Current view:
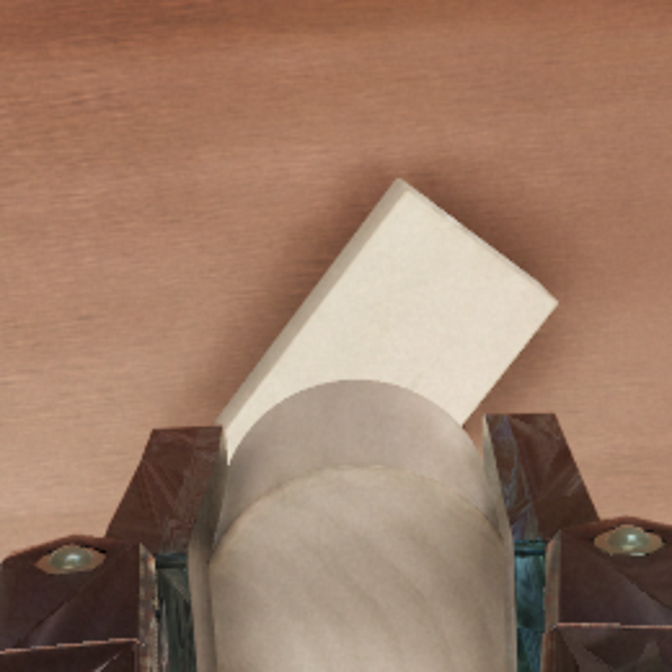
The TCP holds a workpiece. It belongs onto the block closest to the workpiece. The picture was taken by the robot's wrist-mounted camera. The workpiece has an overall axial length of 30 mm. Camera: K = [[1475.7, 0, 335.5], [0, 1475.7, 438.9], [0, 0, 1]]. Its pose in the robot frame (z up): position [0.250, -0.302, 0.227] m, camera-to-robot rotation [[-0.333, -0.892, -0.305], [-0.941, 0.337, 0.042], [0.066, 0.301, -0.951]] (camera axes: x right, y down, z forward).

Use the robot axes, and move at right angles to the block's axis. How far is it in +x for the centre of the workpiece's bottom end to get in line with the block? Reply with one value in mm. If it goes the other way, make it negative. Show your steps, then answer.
Move right ≈ 4.0 mm, along [-0.09, -1.00, 0.00]
Move away from the camera ≈ 9.0 mm, along [-1.00, 0.09, 0.00]
x: 4.0 × -0.09 + 9.0 × -1.0 = -9.4 mm
=> -9.4

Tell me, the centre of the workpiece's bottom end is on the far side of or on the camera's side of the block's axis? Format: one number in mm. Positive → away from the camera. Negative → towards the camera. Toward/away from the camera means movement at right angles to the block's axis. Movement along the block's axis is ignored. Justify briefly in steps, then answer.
Leading end at [355, 507], block at [362, 406]
Gap along the axis ≈ 64.8 mm
Pushed straight on, it lands at [321, 357]
Its miss has a component of 58.0 px towards the camera
Scale that way ≈ 6.43 px/mm
Offset = 58.0 / 6.43 = 9.0 mm
=> -9.0

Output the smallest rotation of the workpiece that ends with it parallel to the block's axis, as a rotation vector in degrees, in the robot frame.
[4, -2, 0]

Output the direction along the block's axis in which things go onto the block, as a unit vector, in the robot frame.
[0.00, 0.00, -1.00]

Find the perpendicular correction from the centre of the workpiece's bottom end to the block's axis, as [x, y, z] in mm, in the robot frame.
[-9.3, -3.1, 0.0]

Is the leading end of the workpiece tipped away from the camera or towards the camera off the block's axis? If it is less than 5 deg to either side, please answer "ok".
ok
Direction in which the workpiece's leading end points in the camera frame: [0.01, -0.29, 0.96]
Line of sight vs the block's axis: 17 deg
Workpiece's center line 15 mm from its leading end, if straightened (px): [368, 560]
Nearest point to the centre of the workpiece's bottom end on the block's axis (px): [411, 572]
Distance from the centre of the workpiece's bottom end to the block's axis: 9.9 mm
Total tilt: 4 deg
